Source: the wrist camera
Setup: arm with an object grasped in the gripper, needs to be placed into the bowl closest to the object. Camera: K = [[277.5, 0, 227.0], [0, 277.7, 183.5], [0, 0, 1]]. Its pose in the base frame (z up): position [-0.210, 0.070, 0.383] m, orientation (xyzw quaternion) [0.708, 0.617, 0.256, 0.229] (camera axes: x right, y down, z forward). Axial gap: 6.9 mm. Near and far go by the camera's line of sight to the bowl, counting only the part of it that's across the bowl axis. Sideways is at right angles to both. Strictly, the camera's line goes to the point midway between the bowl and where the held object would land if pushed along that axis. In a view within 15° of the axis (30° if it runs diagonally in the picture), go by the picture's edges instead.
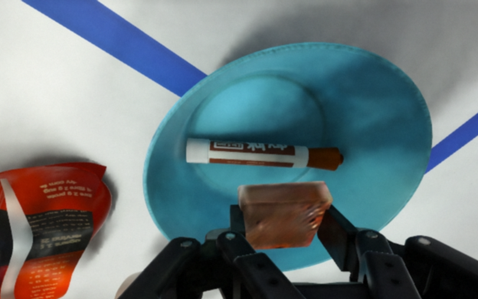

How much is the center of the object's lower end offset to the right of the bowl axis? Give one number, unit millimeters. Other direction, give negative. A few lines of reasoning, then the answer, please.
Leading end at (277, 208), bowl at (285, 194)
Gap along the axis ≈ 6.9 mm
Pushed straight in, it lands at (275, 200)
Its miss has a component of 11.5 px left
Scale that way ≈ 1.58 px/mm
Offset = 11.5 / 1.58 = 7.3 mm
Answer: -7.3
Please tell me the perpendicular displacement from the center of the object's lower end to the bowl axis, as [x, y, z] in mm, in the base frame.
[-4.2, 6.4, 0.0]
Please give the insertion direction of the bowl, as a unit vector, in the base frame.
[0.00, 0.00, -1.00]
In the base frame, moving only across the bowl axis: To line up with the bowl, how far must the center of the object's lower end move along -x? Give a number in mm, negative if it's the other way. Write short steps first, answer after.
Move right ≈ 7.2 mm, along [-0.24, 0.97, 0.00]
Move to the far side ≈ -2.6 mm, along [0.97, 0.24, 0.00]
x: 7.2 × -0.24 + -2.6 × 0.97 = -4.2 mm
Answer: 4.2
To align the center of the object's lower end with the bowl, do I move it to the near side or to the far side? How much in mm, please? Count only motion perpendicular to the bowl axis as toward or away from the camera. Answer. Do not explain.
Near side, 2.6 mm
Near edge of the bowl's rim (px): (244, 63)
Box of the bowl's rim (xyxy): [147, 49, 427, 271]
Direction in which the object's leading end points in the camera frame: [-0.05, -0.67, 0.74]
